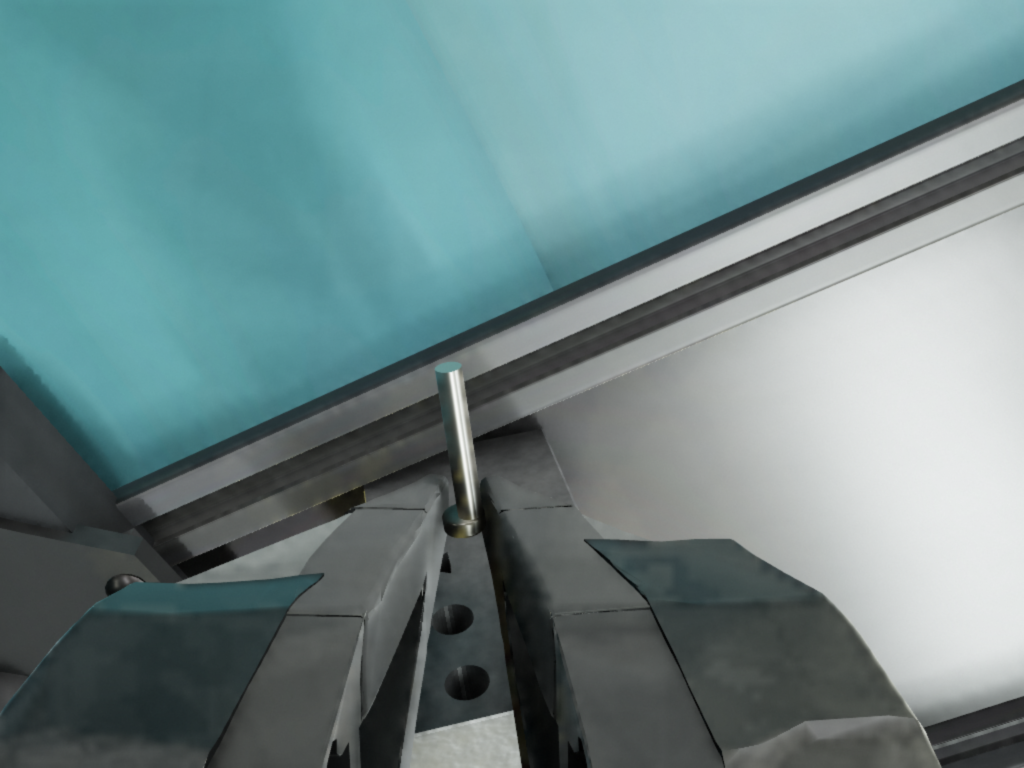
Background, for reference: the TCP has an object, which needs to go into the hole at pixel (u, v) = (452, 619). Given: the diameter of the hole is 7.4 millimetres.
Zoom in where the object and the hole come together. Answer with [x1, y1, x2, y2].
[240, 268, 740, 768]
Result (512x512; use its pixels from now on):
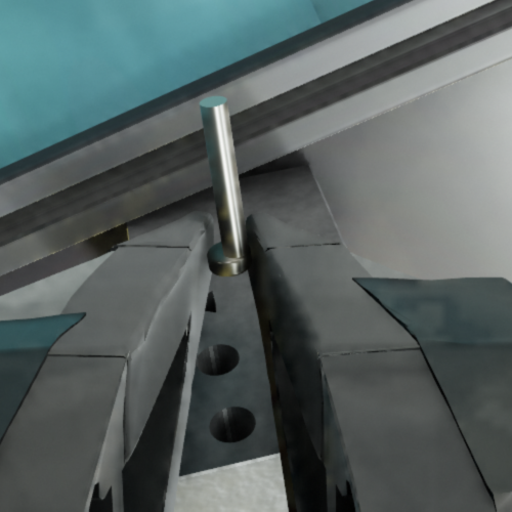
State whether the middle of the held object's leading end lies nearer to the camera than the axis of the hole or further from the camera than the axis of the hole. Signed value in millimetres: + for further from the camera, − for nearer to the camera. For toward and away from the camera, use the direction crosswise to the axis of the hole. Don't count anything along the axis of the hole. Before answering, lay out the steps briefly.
Leading end at [230, 266], hole at [217, 359]
Gap along the axis ≈ 23.4 mm
Pushed straight in, it lands at [248, 375]
Its miss has a component of 20.7 px nearer to the camera
Scale that way ≈ 4.21 px/mm
Offset = 20.7 / 4.21 = 4.9 mm
Answer: -4.9
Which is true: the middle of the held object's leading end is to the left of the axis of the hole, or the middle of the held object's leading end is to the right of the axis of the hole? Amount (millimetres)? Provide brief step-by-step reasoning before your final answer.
Leading end at [230, 266], hole at [217, 359]
Gap along the axis ≈ 23.4 mm
Pushed straight in, it lands at [248, 375]
Its miss has a component of 27.3 px to the right
Scale that way ≈ 5.93 px/mm
Offset = 27.3 / 5.93 = 4.6 mm
Answer: 4.6 mm right
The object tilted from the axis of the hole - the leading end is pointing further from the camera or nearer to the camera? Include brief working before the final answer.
If it were straight, the object would be seen about 51° from end-on
It's seen about 58° from end-on
Its tail end leans 58 - 51 = 7° further from the camera, so its leading end points nearer to the camera
Answer: Nearer
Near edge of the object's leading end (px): [233, 277]
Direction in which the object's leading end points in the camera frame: [0.11, 0.91, 0.40]
